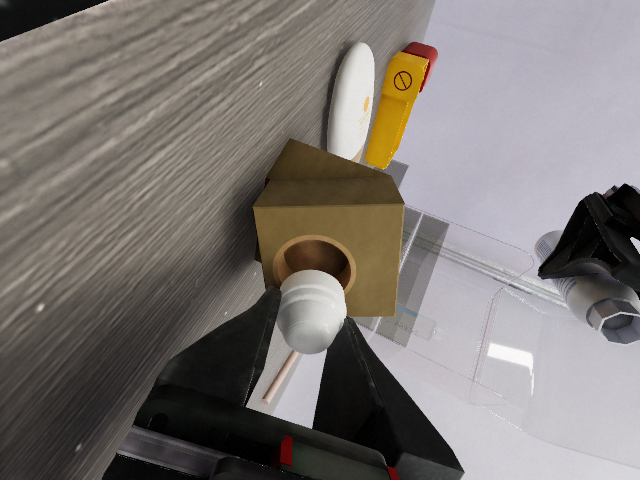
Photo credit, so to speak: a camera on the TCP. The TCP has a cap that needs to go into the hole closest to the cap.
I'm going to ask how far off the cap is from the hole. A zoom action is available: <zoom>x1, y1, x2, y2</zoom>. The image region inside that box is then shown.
<zoom>250, 210, 400, 360</zoom>
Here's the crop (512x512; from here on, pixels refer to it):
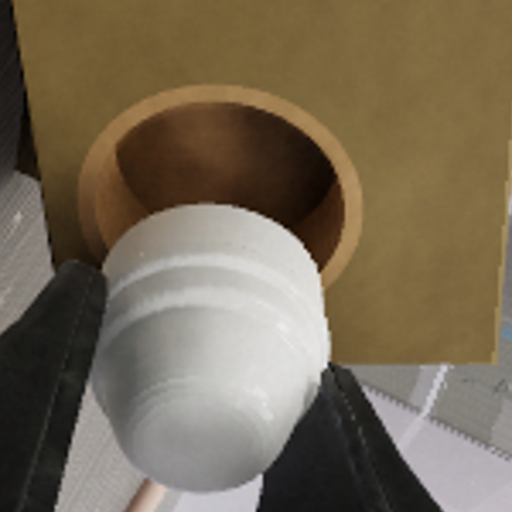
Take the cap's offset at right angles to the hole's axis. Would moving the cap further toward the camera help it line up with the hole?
Yes
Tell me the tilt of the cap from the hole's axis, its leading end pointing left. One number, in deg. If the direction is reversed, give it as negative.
1
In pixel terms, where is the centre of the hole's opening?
[219, 211]
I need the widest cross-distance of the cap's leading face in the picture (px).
222 px
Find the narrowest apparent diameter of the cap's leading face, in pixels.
174 px
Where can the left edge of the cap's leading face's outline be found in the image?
[99, 282]
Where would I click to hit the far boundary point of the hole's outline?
[206, 309]
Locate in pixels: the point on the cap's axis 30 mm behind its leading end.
[196, 445]
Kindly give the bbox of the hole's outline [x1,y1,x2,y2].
[94, 101, 344, 310]
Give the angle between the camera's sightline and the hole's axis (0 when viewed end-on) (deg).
34°
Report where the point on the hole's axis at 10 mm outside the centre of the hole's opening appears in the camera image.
[213, 252]
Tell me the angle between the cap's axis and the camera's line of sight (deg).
39°
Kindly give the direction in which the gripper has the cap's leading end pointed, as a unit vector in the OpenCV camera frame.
[0.04, -0.48, 0.88]
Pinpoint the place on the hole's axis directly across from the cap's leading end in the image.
[218, 218]
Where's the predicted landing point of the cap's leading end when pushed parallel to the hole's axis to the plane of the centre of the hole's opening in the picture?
[211, 287]
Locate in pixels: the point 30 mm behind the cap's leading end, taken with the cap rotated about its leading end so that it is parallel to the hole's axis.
[191, 443]
